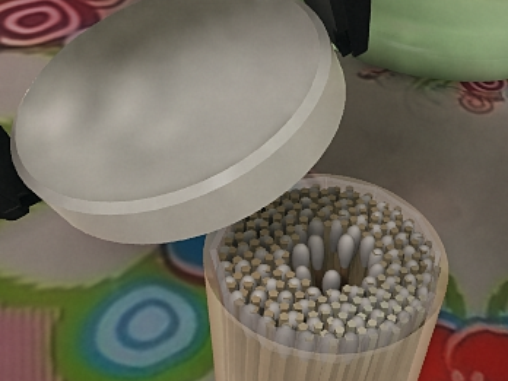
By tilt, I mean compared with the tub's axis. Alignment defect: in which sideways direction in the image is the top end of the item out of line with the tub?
Left
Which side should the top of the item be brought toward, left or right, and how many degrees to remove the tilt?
Right, 22°
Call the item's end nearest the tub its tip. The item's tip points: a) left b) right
b
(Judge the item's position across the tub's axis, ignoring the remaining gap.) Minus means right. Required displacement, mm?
-26.0 mm
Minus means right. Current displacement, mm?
26.0 mm
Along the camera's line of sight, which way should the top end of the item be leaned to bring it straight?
Away from the camera
